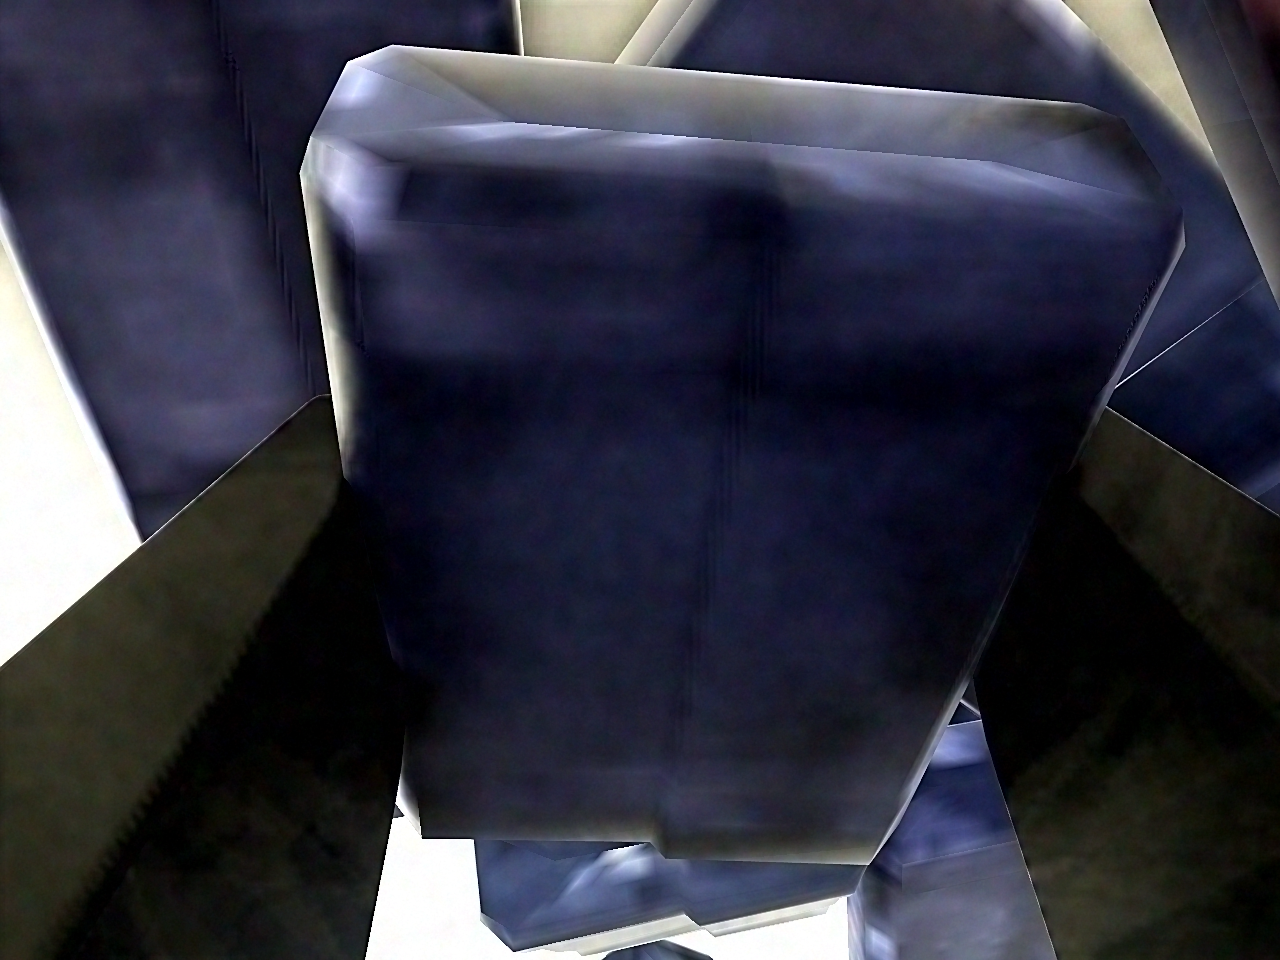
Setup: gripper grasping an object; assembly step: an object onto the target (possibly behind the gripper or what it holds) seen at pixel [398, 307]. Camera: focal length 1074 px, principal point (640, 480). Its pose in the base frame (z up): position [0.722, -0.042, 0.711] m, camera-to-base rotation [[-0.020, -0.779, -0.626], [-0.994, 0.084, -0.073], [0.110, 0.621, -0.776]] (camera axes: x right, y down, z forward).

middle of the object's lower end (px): (688, 454)
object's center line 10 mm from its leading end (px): (693, 582)
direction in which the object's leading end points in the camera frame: [0.00, -0.69, 0.73]
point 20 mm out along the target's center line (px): (373, 502)
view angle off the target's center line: 30°
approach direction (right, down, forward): [-0.11, -0.62, 0.78]
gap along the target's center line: 13.5 mm
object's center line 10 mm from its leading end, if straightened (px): (715, 570)
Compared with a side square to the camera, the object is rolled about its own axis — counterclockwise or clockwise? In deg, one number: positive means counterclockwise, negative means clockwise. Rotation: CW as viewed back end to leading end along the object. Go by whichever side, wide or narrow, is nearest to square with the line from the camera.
-8
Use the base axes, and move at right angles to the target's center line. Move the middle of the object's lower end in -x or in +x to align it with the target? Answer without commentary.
+x
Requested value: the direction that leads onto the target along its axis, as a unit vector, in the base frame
[0.00, 0.00, -1.00]
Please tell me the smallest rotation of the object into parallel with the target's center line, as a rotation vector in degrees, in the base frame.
[7, 5, 0]
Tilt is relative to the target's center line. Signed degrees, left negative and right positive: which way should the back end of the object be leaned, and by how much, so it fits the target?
+6°
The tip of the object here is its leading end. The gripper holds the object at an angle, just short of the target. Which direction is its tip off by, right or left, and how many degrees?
Right, 6 degrees
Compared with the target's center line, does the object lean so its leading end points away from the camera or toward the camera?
toward
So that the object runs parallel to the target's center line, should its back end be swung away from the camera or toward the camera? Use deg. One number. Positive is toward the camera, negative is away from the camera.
5
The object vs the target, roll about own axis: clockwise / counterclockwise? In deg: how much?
6° clockwise
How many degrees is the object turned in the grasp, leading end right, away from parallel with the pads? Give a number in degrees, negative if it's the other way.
2
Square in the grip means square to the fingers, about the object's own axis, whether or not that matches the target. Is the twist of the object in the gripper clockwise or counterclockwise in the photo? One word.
clockwise
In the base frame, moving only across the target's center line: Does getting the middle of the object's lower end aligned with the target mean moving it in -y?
no
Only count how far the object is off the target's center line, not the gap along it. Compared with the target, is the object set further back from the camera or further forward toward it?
Further back
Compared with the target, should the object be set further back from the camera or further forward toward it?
Further forward
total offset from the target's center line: 17.6 mm
